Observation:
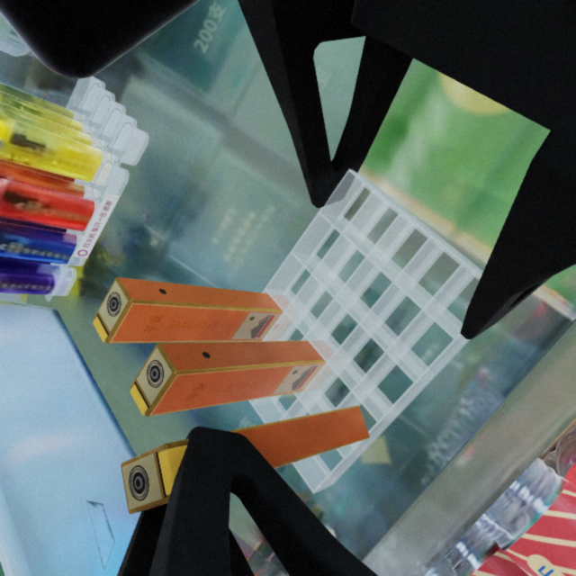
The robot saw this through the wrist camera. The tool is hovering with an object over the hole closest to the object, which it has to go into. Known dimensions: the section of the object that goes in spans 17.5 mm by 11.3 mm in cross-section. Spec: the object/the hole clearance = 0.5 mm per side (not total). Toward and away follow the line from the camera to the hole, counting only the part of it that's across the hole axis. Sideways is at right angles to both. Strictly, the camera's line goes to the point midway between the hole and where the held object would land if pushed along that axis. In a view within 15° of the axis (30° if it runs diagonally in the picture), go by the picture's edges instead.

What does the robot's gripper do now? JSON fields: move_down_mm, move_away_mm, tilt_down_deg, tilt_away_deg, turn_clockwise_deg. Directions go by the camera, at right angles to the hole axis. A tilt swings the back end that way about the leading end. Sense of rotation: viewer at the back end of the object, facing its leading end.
{"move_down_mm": -0.7, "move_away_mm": -0.2, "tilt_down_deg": 1, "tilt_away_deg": -1, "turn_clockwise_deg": -24}
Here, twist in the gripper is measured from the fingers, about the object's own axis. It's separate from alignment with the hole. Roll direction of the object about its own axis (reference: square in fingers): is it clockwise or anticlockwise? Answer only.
Clockwise
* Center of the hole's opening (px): [348, 424]
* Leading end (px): [344, 428]
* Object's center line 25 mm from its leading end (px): [301, 439]
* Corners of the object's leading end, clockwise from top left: [320, 419], [359, 404], [371, 437], [330, 450]
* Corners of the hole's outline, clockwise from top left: [351, 392], [376, 422], [344, 457], [321, 427]
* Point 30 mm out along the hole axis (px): [298, 439]
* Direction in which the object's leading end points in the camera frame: [0.62, 0.09, 0.78]
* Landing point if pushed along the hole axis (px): [348, 427]
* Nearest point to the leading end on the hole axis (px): [344, 425]
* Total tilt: 1.4 degrees
